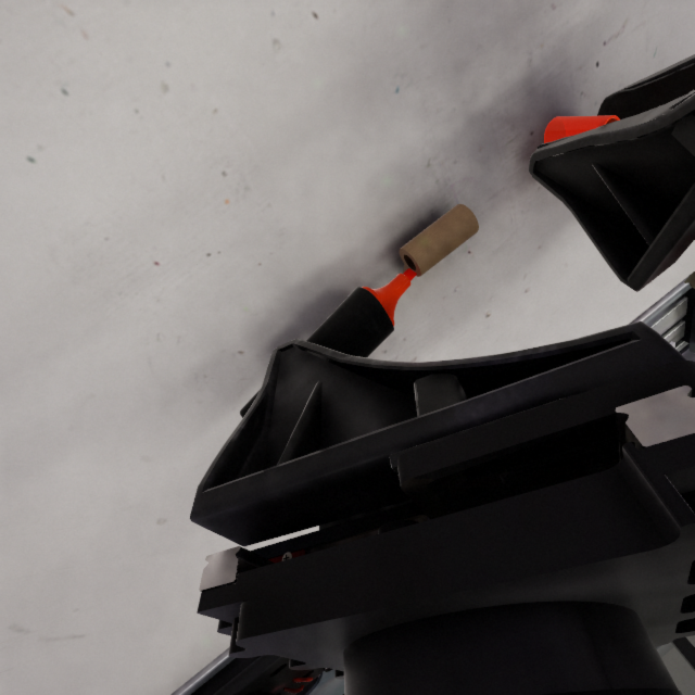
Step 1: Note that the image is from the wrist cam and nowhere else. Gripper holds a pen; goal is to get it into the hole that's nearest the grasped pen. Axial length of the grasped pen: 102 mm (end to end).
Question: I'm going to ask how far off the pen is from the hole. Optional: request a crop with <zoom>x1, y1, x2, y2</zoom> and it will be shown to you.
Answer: <zoom>340, 220, 450, 330</zoom>
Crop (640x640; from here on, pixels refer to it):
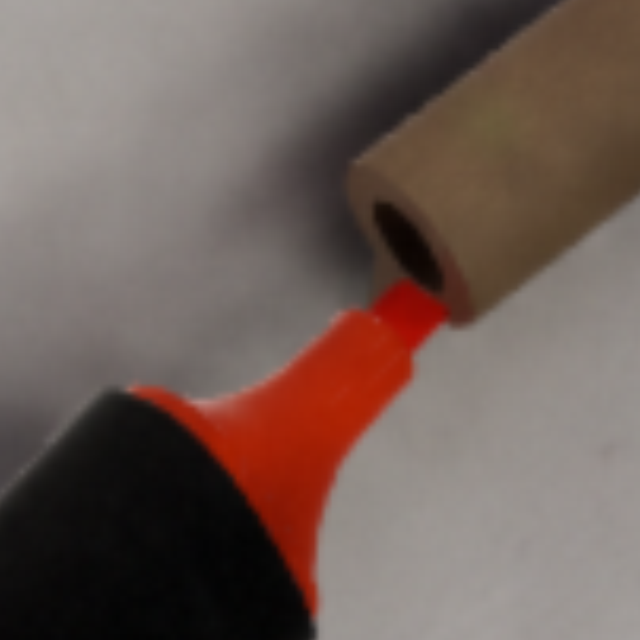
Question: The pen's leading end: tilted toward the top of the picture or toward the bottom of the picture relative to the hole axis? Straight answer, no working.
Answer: Up
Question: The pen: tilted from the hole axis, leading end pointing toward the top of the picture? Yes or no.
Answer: Yes
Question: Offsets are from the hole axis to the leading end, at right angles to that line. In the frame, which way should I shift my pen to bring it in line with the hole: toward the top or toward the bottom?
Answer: top
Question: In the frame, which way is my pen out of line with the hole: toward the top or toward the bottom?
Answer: bottom
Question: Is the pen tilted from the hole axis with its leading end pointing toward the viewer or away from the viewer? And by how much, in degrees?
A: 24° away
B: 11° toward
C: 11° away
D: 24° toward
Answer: C
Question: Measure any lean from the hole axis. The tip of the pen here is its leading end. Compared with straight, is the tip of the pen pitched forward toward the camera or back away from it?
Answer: The tip is pitched back away from the camera.
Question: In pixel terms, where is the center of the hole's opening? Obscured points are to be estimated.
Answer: [408, 247]
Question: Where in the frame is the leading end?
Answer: [431, 291]
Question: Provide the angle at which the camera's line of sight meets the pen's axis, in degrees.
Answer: 61°
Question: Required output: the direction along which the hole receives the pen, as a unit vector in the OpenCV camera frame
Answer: [0.79, -0.61, 0.04]
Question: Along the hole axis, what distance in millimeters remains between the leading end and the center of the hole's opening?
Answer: 0.7 mm
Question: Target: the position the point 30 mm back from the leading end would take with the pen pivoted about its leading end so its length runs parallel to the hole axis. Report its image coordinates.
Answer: [141, 515]
